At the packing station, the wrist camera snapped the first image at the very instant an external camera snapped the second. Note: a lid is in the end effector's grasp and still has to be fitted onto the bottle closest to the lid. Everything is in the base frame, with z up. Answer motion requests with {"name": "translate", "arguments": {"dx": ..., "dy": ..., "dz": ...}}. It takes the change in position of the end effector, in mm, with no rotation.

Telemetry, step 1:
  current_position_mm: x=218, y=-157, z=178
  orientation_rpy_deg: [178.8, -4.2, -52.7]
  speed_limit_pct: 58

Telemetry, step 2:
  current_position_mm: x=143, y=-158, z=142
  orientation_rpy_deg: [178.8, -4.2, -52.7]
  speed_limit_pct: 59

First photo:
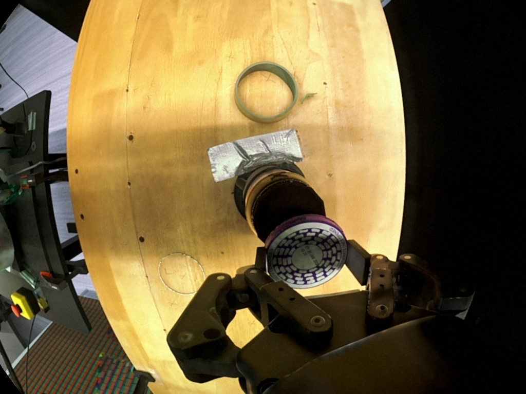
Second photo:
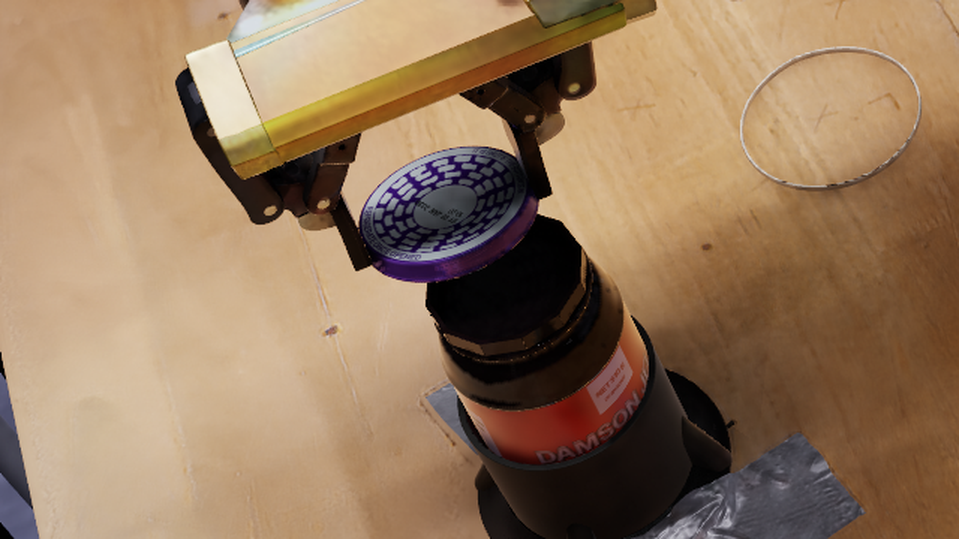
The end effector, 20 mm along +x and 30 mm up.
{"name": "translate", "arguments": {"dx": 20, "dy": 0, "dz": 30}}

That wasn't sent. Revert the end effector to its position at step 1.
{"name": "translate", "arguments": {"dx": 75, "dy": 1, "dz": 36}}

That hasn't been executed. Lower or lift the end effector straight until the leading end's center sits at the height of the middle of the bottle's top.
{"name": "translate", "arguments": {"dx": 0, "dy": 0, "dz": -12}}
